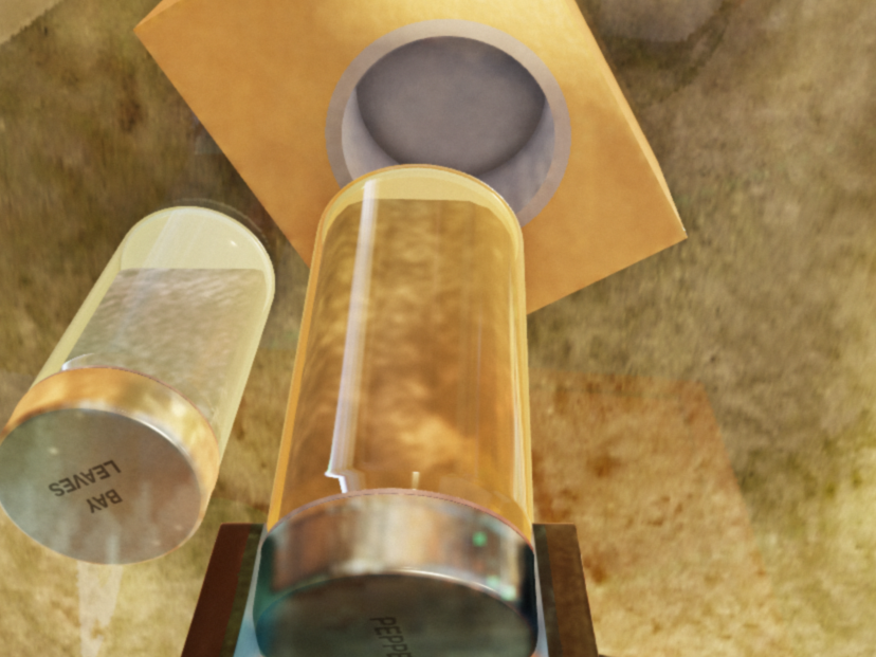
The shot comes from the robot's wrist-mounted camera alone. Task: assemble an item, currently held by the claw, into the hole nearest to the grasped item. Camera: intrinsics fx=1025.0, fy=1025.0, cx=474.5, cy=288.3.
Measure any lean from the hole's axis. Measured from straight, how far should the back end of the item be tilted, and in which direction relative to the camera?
15°, toward the camera
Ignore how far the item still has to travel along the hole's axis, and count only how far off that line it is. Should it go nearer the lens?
Yes
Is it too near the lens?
No
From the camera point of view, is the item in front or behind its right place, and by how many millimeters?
Behind, 17.8 mm
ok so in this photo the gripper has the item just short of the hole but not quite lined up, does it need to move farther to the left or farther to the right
farther to the right
